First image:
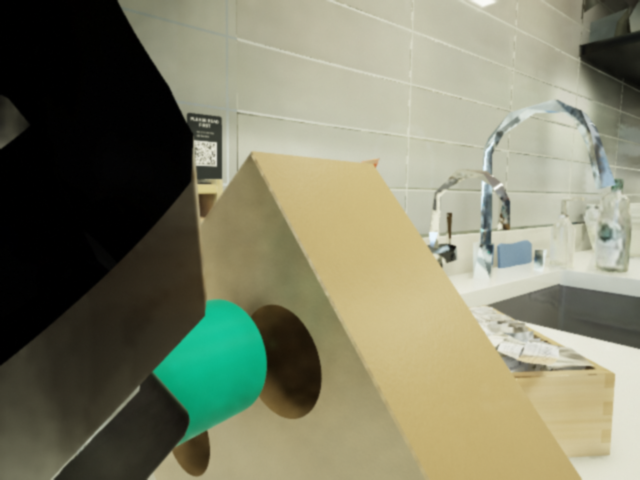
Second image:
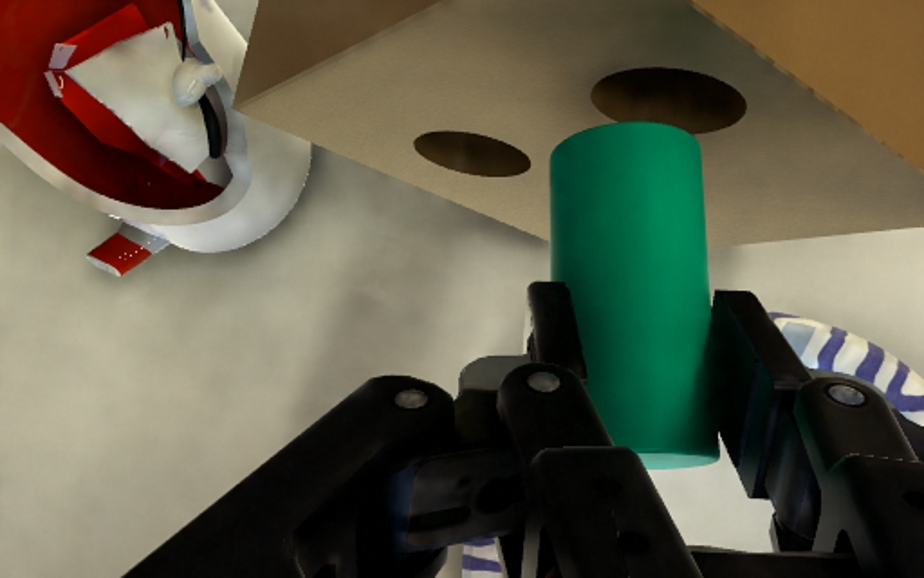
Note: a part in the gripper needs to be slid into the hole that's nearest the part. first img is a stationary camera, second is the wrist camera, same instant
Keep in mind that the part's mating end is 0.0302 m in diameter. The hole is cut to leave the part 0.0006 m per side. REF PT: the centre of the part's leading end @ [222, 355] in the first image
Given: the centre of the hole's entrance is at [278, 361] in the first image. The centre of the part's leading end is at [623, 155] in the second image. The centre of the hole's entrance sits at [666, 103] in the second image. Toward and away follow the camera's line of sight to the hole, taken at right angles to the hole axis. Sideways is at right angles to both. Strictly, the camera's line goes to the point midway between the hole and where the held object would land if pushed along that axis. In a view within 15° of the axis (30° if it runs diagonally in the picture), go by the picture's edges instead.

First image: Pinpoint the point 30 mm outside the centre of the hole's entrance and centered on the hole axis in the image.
[179, 399]
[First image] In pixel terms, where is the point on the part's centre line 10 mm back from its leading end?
[193, 366]
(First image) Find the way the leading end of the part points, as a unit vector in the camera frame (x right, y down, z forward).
[0.52, -0.03, 0.85]
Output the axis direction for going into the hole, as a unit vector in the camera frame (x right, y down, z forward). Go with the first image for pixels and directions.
[0.67, -0.07, 0.74]
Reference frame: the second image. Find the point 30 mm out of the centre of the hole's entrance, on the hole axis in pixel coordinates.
[646, 241]
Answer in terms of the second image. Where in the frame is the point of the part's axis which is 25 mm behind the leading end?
[629, 272]
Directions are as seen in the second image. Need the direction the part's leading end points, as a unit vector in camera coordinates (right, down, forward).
[0.01, -0.96, 0.29]
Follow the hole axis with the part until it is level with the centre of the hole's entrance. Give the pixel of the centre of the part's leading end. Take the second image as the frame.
[633, 93]
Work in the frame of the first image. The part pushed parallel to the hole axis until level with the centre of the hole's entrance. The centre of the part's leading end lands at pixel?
[262, 342]
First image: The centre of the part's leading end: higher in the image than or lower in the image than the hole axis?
higher
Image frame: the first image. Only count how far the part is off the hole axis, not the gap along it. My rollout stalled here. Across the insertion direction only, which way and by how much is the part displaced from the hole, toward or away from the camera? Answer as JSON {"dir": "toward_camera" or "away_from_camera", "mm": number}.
{"dir": "away_from_camera", "mm": 4.3}
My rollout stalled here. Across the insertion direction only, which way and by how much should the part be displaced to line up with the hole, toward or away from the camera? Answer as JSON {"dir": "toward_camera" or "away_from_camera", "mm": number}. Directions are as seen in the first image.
{"dir": "toward_camera", "mm": 4.3}
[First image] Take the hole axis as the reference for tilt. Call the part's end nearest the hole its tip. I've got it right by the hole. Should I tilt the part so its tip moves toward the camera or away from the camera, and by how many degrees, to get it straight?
Tip toward the camera, 11°
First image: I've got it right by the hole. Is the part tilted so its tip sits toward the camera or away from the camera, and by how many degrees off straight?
Tip away from the camera, 11°
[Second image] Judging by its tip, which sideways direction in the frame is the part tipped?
Left
